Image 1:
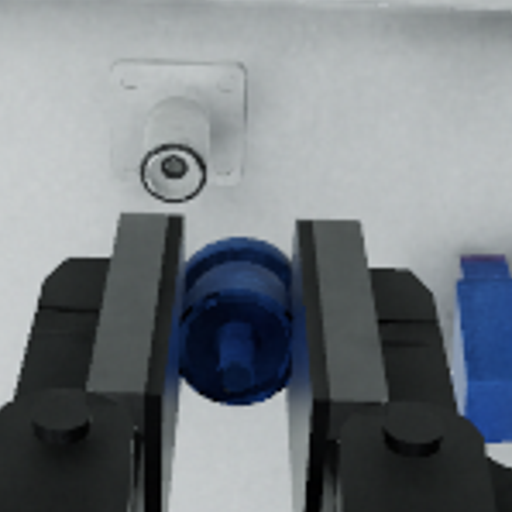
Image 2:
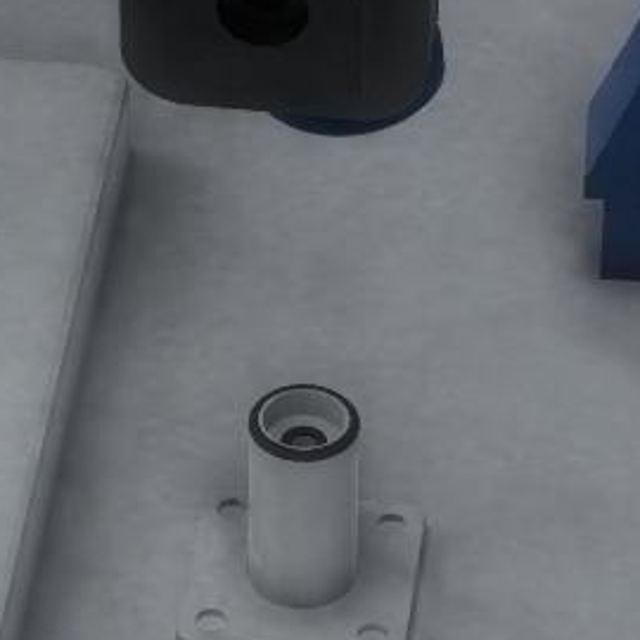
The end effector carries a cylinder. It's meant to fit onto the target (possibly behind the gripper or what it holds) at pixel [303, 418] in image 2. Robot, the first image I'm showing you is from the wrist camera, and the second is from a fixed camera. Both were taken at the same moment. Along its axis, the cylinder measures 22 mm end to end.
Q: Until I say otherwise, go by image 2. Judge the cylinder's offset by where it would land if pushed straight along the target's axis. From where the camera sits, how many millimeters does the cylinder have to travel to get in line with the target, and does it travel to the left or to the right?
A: 2.6 mm, to the left

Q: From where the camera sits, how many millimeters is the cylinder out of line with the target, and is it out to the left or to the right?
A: 2.6 mm, to the right

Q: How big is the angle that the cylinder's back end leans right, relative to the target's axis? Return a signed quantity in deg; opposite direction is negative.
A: -8

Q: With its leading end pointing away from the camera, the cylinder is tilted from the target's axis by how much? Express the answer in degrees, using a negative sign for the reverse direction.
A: -1

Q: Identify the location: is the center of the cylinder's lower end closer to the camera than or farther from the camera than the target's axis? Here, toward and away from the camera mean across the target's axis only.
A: Farther

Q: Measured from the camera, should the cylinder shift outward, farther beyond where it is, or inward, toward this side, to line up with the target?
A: Inward
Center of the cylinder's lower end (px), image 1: [238, 294]
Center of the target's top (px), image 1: [173, 174]
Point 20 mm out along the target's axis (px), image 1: [166, 251]
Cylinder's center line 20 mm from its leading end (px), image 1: [237, 369]
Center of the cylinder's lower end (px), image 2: [348, 79]
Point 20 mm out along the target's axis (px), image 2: [308, 212]
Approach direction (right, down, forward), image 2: [-0.01, 0.77, 0.64]
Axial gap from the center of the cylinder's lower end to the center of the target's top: 25.9 mm
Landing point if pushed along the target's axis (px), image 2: [340, 348]
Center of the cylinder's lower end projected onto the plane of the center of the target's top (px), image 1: [239, 189]

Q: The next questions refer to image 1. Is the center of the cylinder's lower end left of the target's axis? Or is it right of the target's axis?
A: Right

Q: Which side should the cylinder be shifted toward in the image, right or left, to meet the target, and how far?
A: Left, 8.4 mm
